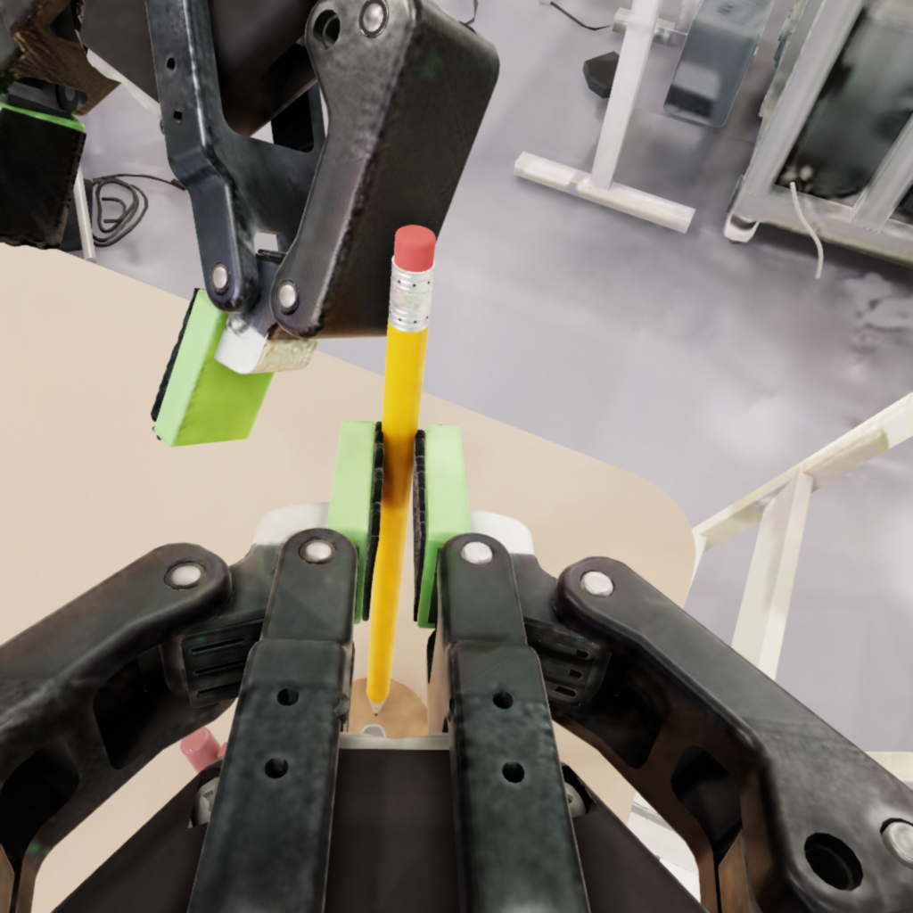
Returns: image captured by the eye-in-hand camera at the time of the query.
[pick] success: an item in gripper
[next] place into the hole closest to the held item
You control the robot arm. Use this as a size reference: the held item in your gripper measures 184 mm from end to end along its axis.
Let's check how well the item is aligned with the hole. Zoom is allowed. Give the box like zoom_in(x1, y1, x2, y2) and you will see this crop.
zoom_in(310, 650, 430, 770)
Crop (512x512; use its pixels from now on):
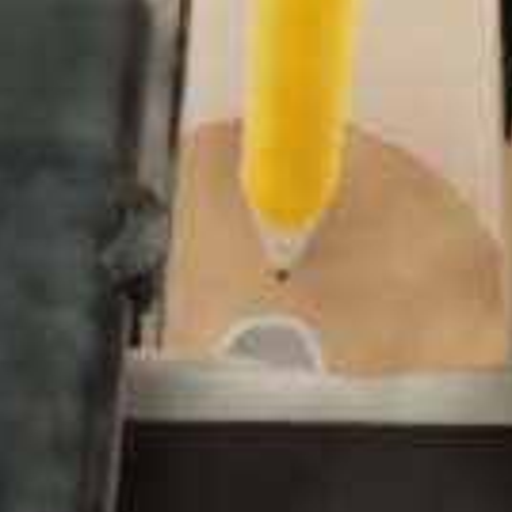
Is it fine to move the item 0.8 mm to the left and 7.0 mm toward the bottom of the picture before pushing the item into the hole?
Not yet. Swing the item's tail end 3 degrees to the left and 11 degrees toward the bottom of the picture, pivoting on its bottom. Then make that move, and slide it straight in.
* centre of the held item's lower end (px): (281, 277)
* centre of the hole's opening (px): (266, 374)
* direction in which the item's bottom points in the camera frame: [-0.12, 0.69, 0.71]
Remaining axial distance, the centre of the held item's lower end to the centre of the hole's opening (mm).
Hard to tell when looking along the axis: probably 0 to 20 mm. A look from the side would help.
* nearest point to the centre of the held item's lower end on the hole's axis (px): (265, 367)
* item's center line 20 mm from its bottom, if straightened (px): (273, 217)
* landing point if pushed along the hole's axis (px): (282, 286)
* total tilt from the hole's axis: 11 degrees
